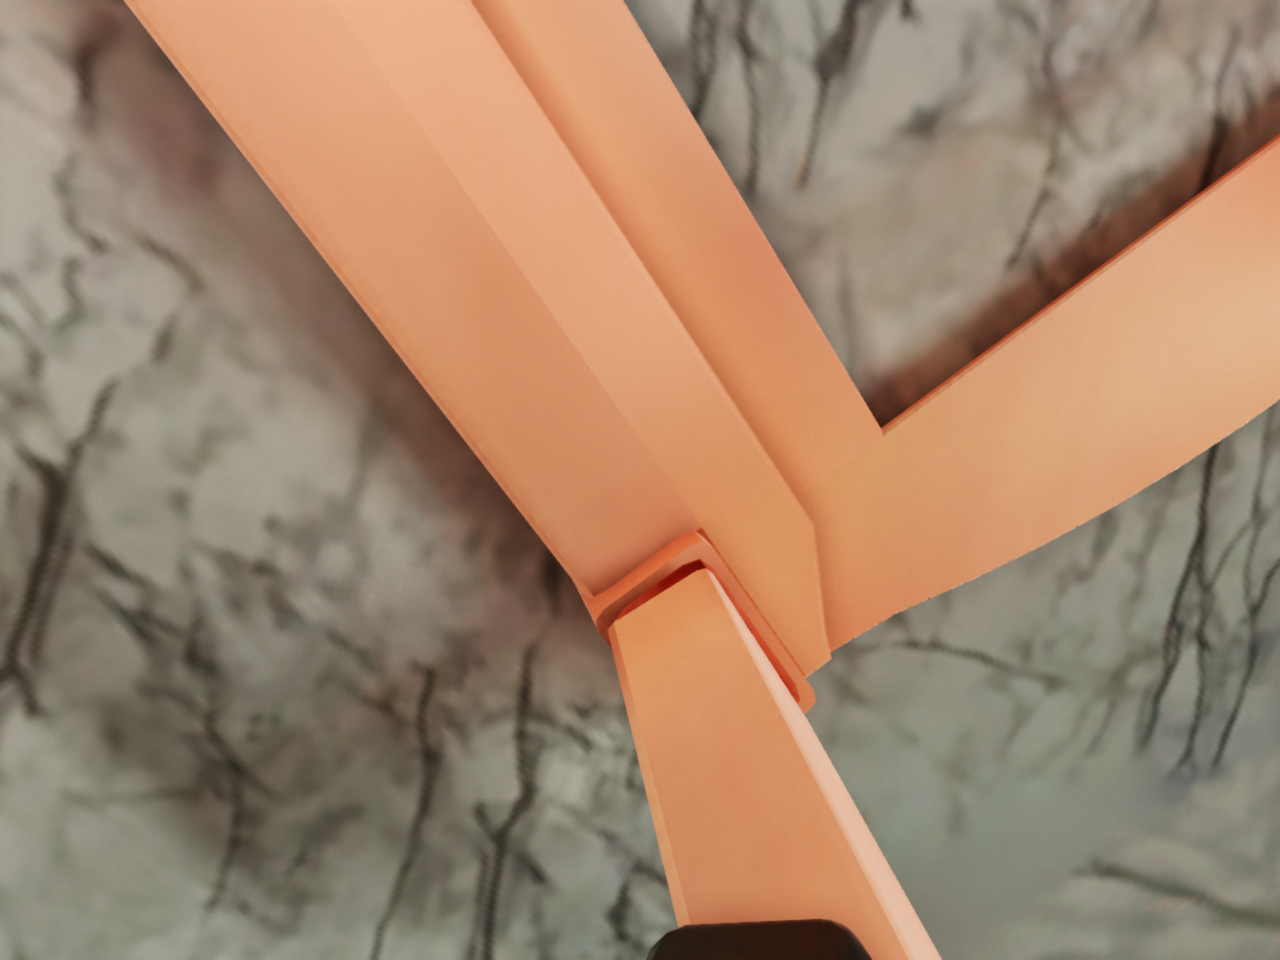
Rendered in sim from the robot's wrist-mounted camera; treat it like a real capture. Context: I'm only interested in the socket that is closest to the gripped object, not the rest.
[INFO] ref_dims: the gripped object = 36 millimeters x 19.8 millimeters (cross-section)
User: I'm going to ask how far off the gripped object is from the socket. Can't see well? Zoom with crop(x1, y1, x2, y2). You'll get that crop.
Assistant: crop(470, 390, 1030, 950)
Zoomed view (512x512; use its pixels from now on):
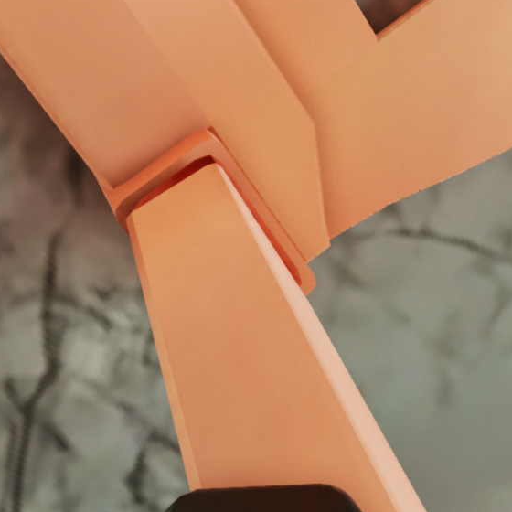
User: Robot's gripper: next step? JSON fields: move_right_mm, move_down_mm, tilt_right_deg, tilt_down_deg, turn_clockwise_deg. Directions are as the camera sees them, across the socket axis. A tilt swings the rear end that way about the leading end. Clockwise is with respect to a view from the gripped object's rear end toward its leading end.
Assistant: {"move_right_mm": 2.6, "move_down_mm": 1.1, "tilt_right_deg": 7, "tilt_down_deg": 0, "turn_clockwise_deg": -2}
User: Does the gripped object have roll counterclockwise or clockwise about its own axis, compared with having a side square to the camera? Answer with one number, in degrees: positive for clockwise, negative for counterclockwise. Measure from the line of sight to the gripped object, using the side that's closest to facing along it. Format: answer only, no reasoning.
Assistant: -10
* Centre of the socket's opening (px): (219,248)
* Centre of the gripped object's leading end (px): (220,265)
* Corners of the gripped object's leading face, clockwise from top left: (121,218), (216,159), (313,309), (223,365)
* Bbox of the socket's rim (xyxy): [122, 146, 309, 345]
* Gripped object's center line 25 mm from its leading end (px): (249,334)
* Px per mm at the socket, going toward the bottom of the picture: 4.8
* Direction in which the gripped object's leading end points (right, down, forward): [-0.12, -0.27, 0.96]
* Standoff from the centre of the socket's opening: 9.0 mm
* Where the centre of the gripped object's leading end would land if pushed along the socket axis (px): (206,244)
